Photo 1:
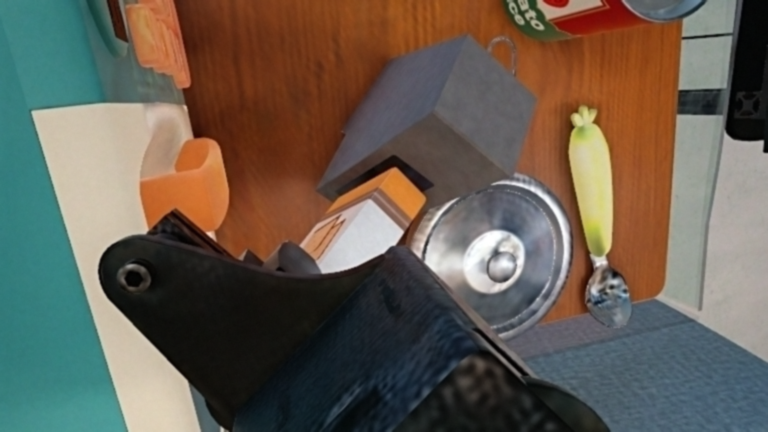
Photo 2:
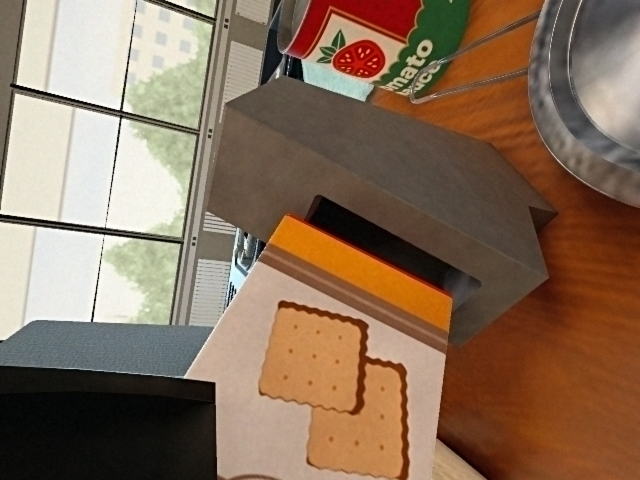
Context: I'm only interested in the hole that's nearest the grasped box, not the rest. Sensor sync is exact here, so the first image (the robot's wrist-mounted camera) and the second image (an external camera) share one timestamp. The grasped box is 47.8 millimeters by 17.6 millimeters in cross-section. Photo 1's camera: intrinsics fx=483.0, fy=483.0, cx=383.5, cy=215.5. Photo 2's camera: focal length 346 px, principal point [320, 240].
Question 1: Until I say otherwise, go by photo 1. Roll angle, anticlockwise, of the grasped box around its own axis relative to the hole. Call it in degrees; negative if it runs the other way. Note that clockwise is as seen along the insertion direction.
0
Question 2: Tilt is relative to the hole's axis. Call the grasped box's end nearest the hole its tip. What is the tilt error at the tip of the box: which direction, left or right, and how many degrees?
Right, 11°
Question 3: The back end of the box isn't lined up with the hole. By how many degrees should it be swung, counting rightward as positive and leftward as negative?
+11°
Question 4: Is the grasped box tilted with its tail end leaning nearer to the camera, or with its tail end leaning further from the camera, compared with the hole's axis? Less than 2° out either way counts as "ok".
ok
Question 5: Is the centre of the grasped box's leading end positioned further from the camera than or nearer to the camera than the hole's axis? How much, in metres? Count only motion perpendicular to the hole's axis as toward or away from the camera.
Nearer, 0.0054 m
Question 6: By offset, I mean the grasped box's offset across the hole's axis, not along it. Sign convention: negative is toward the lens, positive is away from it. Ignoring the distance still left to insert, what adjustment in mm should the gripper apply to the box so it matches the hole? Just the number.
5.4
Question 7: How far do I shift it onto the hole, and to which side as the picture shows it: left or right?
1.2 mm to the left
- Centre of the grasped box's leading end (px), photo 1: [380, 196]
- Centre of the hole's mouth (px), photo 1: [380, 188]
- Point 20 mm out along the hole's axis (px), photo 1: [362, 228]
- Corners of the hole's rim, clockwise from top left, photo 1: [333, 191], [394, 154], [435, 185], [369, 216]
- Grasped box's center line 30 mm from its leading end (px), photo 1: [338, 252]
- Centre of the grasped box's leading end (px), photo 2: [358, 269]
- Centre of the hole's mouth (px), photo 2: [381, 262]
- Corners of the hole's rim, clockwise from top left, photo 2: [316, 192], [484, 283], [439, 324], [293, 244]
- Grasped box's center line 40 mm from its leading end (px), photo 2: [305, 417]
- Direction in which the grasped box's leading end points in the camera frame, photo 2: [0.34, -0.69, 0.64]
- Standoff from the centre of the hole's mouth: 0.0065 m
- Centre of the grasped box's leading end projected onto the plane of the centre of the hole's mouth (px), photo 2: [363, 255]
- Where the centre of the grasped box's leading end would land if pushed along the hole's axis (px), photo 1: [386, 184]
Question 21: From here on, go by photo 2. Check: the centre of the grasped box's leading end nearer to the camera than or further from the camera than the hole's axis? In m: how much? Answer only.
Nearer, 0.0005 m
